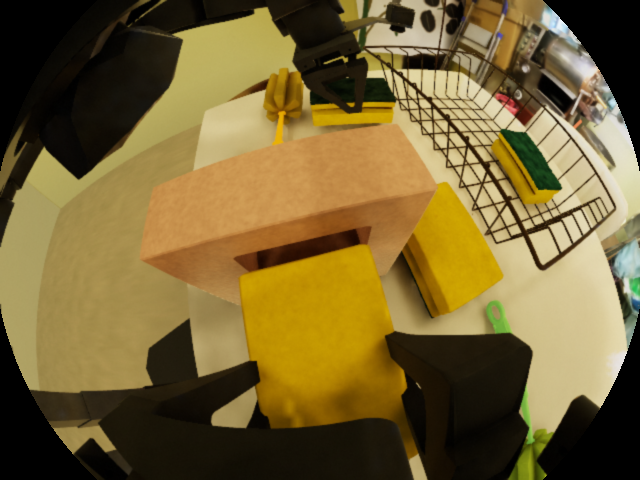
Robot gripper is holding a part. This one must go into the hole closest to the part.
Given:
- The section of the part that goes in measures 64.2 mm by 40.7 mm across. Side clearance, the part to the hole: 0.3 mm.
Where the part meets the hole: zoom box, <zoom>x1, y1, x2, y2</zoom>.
<zoom>120, 130, 470, 480</zoom>
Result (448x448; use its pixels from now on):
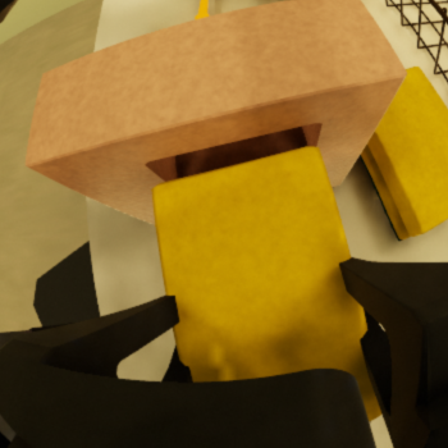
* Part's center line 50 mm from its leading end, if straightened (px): (267, 298)
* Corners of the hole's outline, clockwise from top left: (142, 163), (323, 121), (312, 163), (179, 193)

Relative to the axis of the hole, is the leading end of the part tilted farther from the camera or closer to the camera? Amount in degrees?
Closer, 1 degree

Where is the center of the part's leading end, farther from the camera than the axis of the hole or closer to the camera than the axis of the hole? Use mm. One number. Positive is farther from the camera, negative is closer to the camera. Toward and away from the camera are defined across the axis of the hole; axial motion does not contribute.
+6.0

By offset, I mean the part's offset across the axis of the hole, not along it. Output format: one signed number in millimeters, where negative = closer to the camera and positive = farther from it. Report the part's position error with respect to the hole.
6.0

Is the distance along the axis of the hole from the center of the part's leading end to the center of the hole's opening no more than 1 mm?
No
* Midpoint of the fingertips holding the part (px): (265, 286)

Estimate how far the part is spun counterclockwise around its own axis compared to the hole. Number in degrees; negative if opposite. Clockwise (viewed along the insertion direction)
+5
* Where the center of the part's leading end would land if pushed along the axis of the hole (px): (239, 169)
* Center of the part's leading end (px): (241, 178)

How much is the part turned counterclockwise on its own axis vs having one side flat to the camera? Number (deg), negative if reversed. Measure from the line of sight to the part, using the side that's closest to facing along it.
+9
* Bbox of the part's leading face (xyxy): [150, 140, 315, 203]
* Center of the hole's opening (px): (239, 163)
